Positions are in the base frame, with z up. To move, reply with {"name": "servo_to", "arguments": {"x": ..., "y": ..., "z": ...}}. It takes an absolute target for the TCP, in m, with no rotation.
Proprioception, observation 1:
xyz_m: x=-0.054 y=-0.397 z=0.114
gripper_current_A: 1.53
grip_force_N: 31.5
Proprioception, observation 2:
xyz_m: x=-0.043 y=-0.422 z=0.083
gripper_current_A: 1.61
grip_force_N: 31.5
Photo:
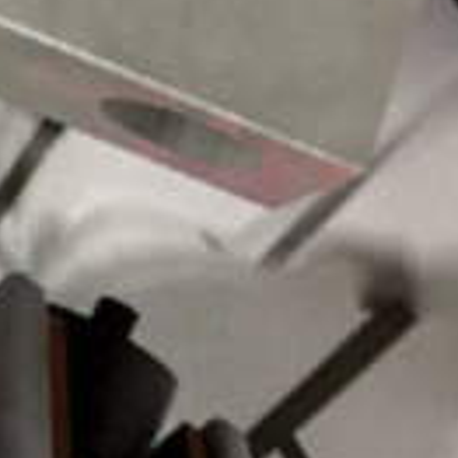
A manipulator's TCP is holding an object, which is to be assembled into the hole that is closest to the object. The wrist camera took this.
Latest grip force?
31.5 N
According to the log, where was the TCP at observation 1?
x=-0.054 y=-0.397 z=0.114
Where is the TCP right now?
x=-0.043 y=-0.422 z=0.083
